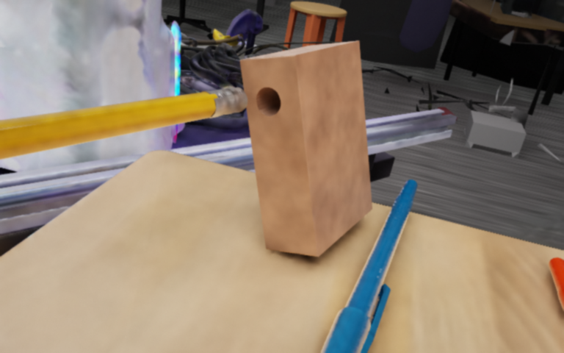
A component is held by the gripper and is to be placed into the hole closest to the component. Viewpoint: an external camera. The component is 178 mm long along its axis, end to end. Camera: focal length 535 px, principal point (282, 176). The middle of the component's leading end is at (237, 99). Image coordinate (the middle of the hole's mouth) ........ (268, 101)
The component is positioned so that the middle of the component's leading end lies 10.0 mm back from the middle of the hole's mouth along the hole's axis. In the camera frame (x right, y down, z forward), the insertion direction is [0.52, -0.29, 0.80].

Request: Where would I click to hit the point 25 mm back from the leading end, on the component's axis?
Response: (182, 109)
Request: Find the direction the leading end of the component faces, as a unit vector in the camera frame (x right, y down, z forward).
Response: [0.54, -0.22, 0.82]
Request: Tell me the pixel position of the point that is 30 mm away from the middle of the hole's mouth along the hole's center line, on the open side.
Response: (209, 121)
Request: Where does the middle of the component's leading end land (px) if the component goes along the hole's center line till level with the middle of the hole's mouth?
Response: (255, 94)
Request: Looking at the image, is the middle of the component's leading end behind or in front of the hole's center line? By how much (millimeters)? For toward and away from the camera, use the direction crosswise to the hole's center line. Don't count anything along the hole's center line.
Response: 4.0 mm behind
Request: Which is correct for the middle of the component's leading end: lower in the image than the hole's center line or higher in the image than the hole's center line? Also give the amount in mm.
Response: 3.5 mm higher
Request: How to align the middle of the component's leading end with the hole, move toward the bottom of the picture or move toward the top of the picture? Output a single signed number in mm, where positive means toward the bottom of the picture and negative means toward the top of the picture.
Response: +3.5
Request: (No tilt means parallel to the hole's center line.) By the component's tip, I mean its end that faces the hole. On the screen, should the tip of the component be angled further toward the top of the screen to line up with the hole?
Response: Yes
